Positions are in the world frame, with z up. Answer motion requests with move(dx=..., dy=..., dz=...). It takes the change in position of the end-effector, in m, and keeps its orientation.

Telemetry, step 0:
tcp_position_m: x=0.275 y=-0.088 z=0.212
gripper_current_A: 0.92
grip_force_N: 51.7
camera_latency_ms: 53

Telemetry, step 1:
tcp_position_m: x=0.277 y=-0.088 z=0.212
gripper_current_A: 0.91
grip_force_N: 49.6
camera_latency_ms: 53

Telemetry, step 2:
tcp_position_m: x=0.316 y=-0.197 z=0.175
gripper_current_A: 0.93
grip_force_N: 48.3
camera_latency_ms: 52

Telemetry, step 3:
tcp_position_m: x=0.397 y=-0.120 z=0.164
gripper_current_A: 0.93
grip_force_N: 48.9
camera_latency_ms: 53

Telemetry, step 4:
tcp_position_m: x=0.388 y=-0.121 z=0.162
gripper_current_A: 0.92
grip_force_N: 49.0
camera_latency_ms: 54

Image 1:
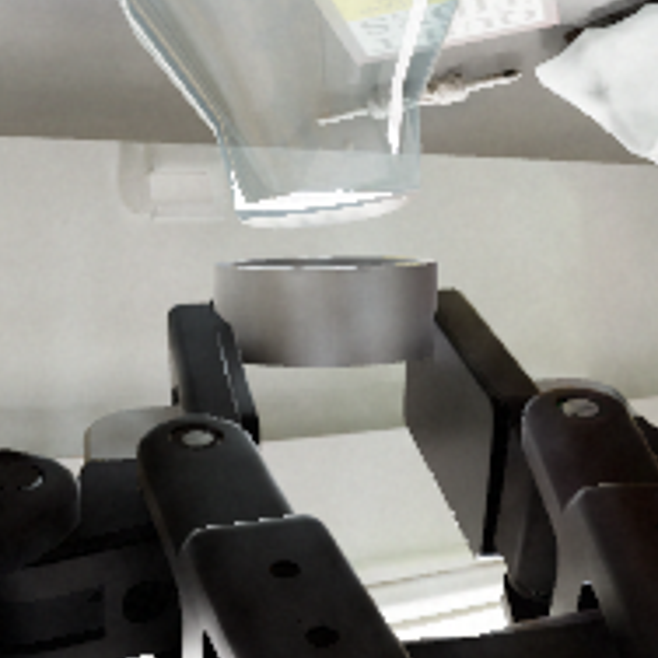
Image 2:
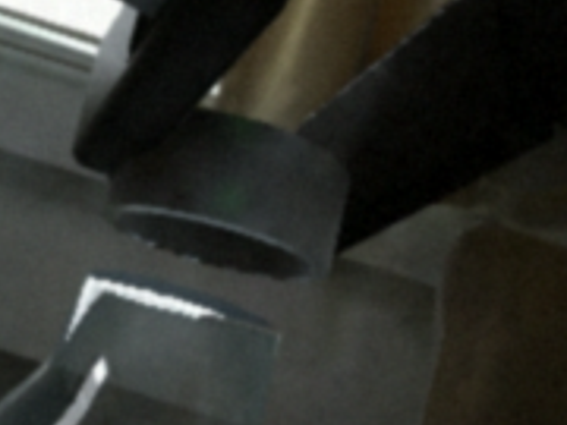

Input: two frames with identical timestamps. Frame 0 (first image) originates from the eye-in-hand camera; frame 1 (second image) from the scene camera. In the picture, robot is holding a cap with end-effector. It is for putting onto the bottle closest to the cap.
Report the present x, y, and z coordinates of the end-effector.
x=0.388 y=-0.121 z=0.162

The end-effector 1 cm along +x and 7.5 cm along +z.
move(dx=0.010, dy=0.000, dz=0.075)
